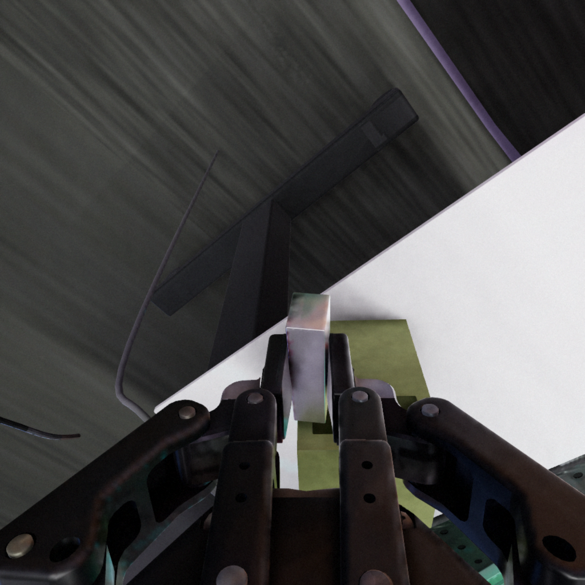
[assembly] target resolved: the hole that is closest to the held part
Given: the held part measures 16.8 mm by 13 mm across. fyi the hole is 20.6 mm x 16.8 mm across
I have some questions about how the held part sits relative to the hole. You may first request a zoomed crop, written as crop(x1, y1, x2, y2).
crop(220, 260, 430, 470)
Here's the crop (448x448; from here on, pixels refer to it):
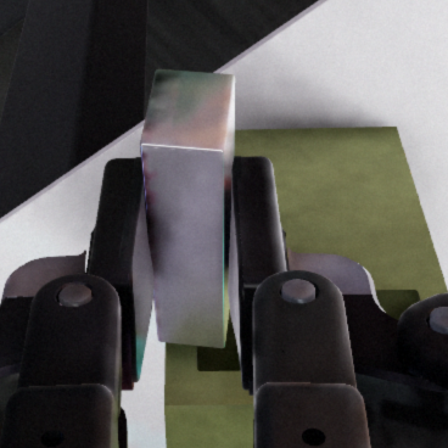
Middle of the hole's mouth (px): (238, 329)
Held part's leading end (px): (196, 308)
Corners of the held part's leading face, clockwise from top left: (169, 269), (233, 275), (224, 350), (157, 342)
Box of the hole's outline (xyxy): [195, 291, 286, 371]
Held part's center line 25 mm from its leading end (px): (193, 233)
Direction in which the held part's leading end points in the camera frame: [0.05, 0.70, 0.71]
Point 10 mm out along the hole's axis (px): (238, 293)
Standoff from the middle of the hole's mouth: 5.2 mm
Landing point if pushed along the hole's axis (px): (196, 327)

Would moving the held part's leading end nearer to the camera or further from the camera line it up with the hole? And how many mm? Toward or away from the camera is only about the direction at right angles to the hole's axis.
0.5 mm nearer

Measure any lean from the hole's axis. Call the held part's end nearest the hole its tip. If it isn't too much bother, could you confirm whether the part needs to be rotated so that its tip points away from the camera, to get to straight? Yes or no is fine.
No

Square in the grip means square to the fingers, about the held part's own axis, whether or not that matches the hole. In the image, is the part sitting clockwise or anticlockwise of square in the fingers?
clockwise

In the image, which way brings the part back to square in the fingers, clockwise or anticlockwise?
anticlockwise

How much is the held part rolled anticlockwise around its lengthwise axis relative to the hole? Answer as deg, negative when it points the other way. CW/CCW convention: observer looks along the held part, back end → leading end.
-8.5

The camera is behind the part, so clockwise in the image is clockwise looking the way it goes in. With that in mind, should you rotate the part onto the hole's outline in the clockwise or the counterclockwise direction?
Rotate it in the counterclockwise direction.

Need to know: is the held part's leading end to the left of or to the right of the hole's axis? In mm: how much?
8.2 mm left
